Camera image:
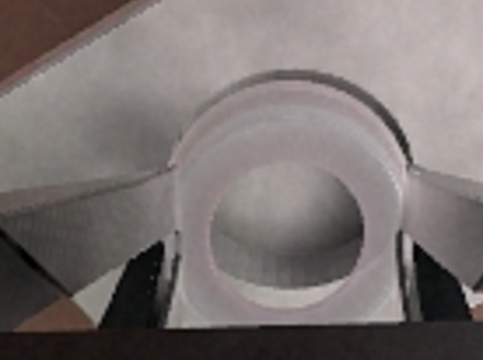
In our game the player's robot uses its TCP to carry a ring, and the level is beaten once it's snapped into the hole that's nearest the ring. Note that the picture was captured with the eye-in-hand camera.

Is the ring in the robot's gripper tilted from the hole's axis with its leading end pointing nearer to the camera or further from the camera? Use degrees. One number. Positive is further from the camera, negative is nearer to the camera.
12.8

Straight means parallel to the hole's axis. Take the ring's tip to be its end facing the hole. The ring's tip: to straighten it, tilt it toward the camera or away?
Toward, by 12.8°.

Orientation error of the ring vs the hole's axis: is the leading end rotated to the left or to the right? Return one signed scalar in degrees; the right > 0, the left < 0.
-0.1
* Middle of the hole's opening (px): (293, 185)
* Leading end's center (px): (290, 201)
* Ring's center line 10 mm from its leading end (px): (288, 219)
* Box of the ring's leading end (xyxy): [165, 80, 411, 319]
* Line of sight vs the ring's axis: 17.3°
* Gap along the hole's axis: 6 mm
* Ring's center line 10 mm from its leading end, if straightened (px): (288, 232)
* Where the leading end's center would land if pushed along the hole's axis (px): (291, 185)
